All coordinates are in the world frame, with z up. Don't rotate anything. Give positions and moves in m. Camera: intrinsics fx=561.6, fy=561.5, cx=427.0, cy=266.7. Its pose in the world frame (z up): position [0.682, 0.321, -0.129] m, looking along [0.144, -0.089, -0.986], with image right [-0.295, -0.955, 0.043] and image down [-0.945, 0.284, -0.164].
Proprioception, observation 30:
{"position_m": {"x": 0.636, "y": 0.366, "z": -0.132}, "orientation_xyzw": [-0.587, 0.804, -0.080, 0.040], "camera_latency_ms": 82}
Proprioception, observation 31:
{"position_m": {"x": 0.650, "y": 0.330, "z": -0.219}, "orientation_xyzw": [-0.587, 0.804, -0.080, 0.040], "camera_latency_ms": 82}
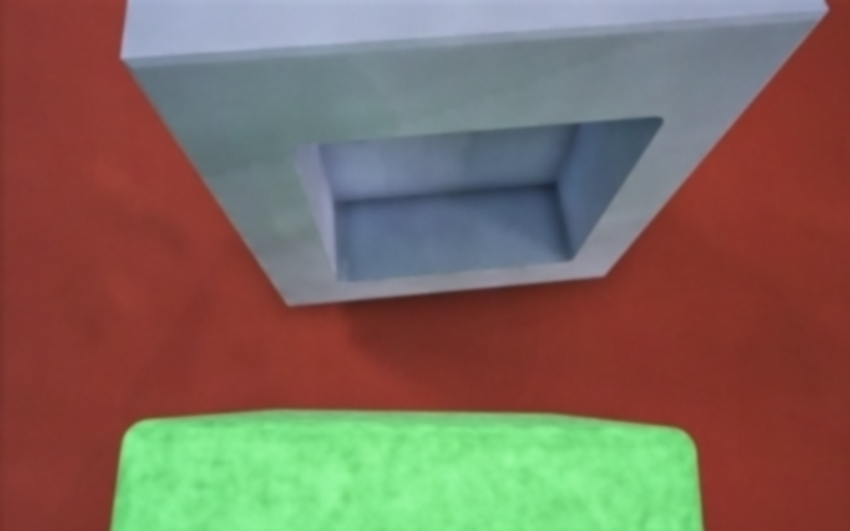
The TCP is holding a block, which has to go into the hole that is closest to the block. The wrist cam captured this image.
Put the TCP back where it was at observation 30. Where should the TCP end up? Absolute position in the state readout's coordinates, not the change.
{"x": 0.636, "y": 0.366, "z": -0.132}
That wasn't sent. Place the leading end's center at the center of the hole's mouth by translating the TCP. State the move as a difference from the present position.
{"x": 0.031, "y": -0.021, "z": -0.023}
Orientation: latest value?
[-0.587, 0.804, -0.080, 0.040]
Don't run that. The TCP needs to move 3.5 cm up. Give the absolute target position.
{"x": 0.650, "y": 0.330, "z": -0.184}
